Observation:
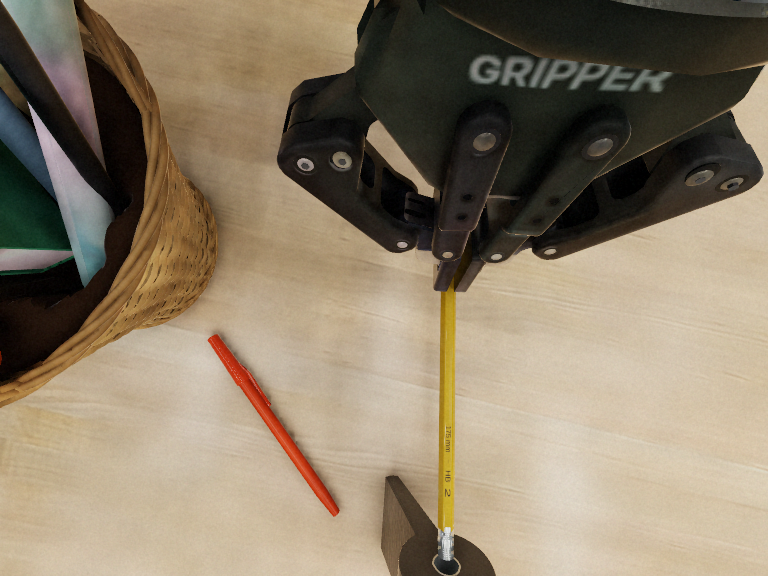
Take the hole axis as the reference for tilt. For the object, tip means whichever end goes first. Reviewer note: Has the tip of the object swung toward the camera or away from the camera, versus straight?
The tip has swung 4° toward the camera.
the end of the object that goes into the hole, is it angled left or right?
right
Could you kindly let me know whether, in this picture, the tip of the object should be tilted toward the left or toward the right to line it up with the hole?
The tip should be tilted toward the left.
